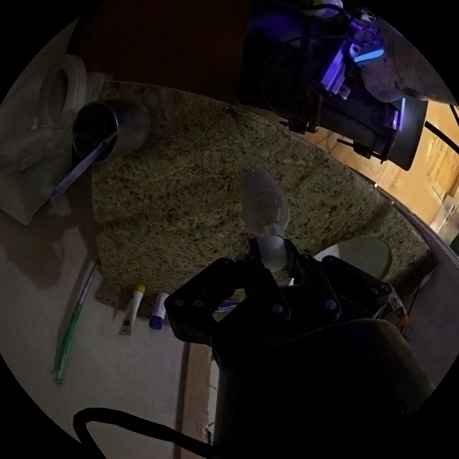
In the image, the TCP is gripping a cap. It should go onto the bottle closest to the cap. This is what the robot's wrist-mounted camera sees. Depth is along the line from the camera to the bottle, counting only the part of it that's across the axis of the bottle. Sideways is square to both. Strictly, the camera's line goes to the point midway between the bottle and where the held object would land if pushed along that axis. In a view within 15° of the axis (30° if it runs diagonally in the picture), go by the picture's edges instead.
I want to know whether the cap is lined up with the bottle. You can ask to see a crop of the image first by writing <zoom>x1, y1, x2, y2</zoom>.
<zoom>220, 210, 320, 310</zoom>
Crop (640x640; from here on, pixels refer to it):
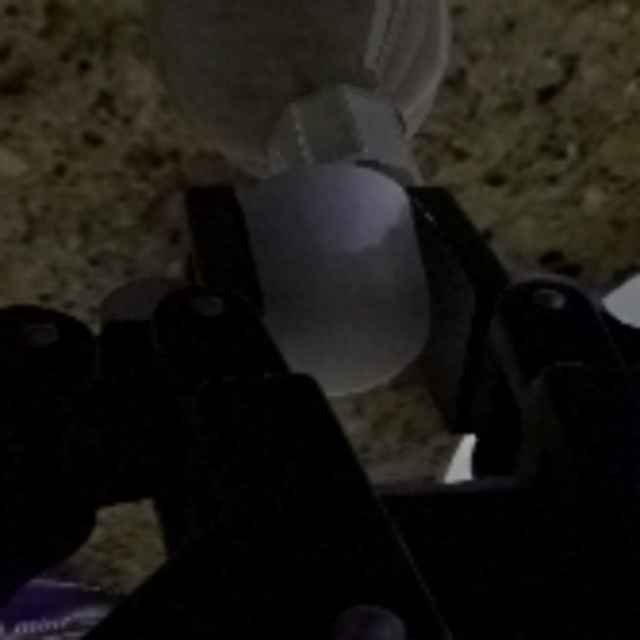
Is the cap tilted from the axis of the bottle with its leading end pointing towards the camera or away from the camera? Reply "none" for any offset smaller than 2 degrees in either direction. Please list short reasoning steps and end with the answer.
If it were straight, the cap would be seen about 42° from end-on
It's seen about 51° from end-on
Its rear end leans 51 - 42 = 9° away from the camera, so its leading end points towards the camera
Answer: towards
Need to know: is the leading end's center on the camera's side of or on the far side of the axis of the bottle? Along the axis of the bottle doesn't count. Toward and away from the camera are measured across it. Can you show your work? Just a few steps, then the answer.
Leading end at [318, 227], bottle at [359, 211]
Gap along the axis ≈ 5.1 mm
Pushed straight on, it lands at [312, 206]
Its miss has a component of 18.6 px towards the camera
Scale that way ≈ 4.92 px/mm
Offset = 18.6 / 4.92 = 3.8 mm
Answer: camera's side
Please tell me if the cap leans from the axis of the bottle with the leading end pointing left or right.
right
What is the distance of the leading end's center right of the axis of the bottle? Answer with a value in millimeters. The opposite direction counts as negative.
-6.6
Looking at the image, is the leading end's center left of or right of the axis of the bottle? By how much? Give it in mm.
6.6 mm left
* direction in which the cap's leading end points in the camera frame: [0.02, -0.70, 0.71]
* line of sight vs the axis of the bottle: 42 degrees
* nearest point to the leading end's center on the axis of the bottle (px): [365, 233]
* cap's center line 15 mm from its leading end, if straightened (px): [336, 297]
